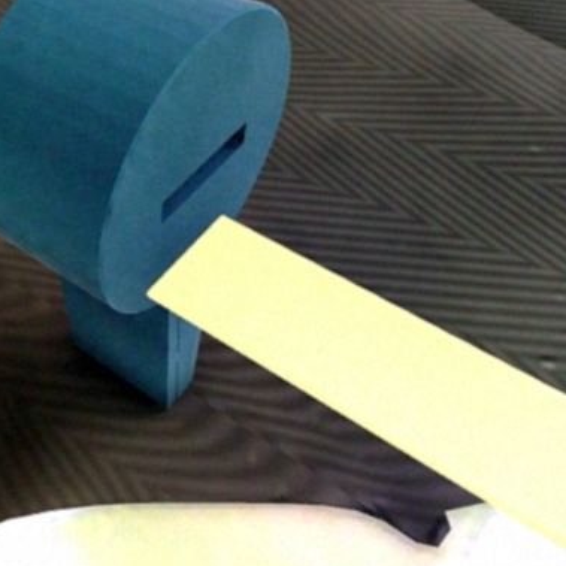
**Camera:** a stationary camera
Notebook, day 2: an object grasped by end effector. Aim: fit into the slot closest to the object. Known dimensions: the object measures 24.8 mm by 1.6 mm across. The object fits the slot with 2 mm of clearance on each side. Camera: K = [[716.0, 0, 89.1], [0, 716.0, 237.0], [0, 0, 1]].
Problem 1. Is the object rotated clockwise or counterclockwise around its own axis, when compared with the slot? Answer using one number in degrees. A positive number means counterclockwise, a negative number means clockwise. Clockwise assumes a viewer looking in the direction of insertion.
-6.1
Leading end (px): [185, 252]
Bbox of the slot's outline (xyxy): [161, 121, 246, 224]

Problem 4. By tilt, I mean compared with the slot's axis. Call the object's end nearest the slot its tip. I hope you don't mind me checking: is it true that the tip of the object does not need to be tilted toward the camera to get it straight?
Yes

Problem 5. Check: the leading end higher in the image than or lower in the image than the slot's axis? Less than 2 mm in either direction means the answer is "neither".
Lower
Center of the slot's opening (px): [205, 171]

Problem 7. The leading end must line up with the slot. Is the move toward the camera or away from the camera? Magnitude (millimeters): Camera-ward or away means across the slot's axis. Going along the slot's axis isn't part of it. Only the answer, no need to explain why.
10 mm away

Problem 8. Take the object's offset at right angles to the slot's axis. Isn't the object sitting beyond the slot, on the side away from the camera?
No
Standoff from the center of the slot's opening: 8 mm
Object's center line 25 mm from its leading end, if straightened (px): [312, 323]
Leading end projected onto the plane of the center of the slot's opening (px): [150, 233]
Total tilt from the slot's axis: 3.3 degrees
